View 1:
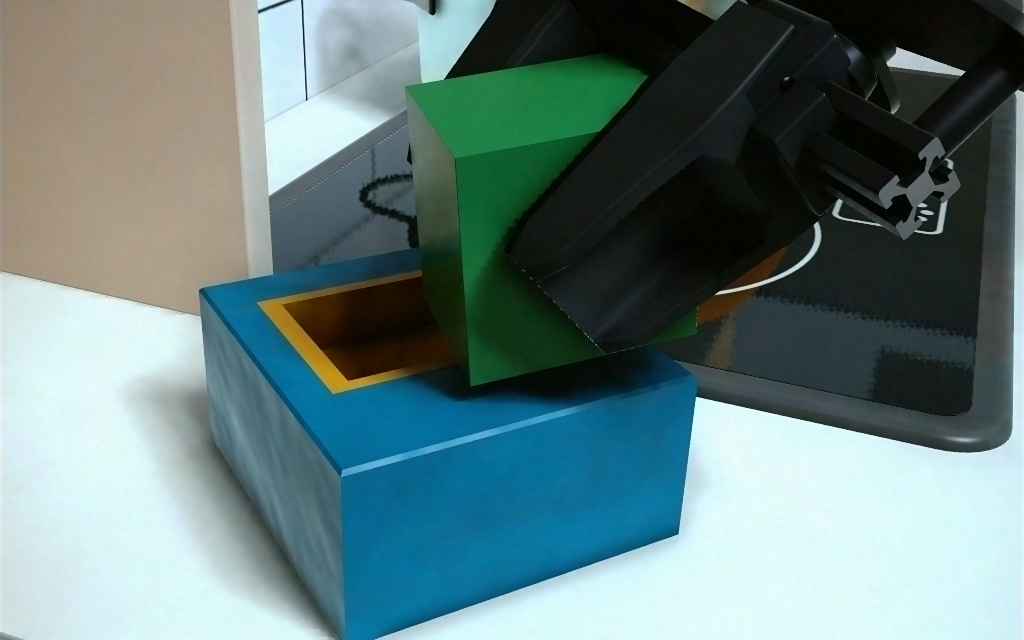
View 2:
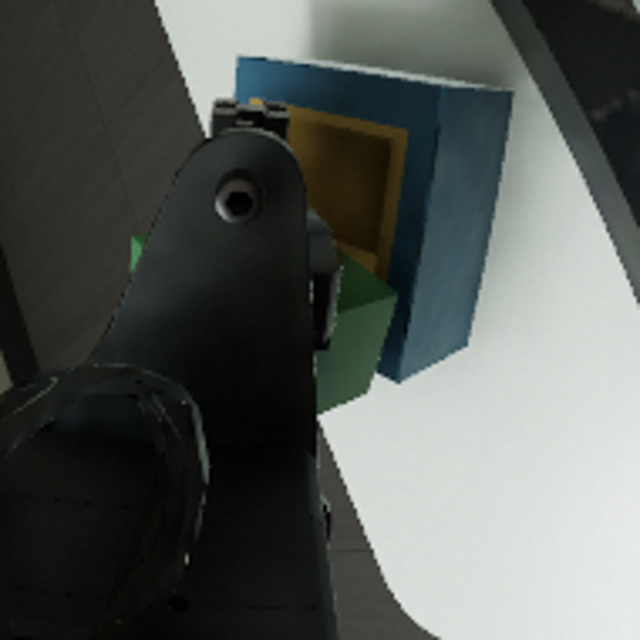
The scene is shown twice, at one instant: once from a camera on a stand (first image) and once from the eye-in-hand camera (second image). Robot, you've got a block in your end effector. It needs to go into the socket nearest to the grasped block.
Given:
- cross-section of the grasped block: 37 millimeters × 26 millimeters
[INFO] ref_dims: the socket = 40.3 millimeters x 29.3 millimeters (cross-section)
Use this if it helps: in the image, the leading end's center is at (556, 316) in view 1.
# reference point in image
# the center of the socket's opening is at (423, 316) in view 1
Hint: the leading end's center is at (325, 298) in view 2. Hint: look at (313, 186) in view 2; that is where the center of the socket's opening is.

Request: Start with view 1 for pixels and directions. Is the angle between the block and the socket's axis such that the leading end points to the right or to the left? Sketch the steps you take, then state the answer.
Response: Leading end at (556, 316)
30 mm back along its center line: (552, 146)
If it were straight, that would be at (567, 137)
The difference has a component of 15.3 px to the left
At about 6.73 px/mm, that's 15.3 / 6.73 = 2.3 mm
Its rear end leans asin(2.3 / 30) = 4° that way, so its leading end points to the right
=> Right
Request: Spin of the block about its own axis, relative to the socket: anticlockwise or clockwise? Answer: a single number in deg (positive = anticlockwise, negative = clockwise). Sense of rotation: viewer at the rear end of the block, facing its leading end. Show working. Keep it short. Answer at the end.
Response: Across its leading end, its midline runs from (446, 340) to (661, 292)
Matched to the socket, that would run from (454, 352) to (650, 282)
So it's rolled about 11° clockwise
=> -11
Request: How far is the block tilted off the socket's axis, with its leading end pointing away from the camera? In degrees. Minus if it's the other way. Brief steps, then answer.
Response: Leading end at (556, 316)
30 mm back along its center line: (552, 146)
If it were straight, that would be at (567, 137)
The difference has a component of 7.6 px nearer to the camera
At about 2.23 px/mm, that's 7.6 / 2.23 = 3.4 mm
Its rear end leans asin(3.4 / 30) = 7° that way, so its leading end points further from the camera
=> 7
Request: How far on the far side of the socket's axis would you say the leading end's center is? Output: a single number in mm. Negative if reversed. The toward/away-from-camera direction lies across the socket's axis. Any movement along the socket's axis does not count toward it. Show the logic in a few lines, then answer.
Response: View 1: leading end at (556, 316), socket at (423, 316)
View 2: leading end at (325, 298), socket at (313, 186)
Let g be the gap along the axis, d the offset away from view 1's camera, and s the offset to the right in view 1
s ≈ 22.1 mm
In view 1 it looks 0.2 mm out along the axis: 0.89 g + 0.46 d - 0.03 s = 0.2
In view 2 it looks 0.6 mm out along the axis: 0.69 g - 0.54 d - 0.48 s = 0.6
Solving: g = 7.0 mm, d = -11.8 mm
=> -11.8
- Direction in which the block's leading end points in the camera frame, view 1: [0.04, 0.83, 0.56]
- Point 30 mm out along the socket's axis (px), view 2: (209, 200)
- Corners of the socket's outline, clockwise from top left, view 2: (259, 110), (392, 139), (374, 274), (249, 224)
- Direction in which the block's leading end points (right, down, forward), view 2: [0.79, -0.17, 0.59]
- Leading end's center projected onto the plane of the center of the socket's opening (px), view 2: (346, 291)
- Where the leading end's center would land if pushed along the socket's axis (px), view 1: (553, 354)
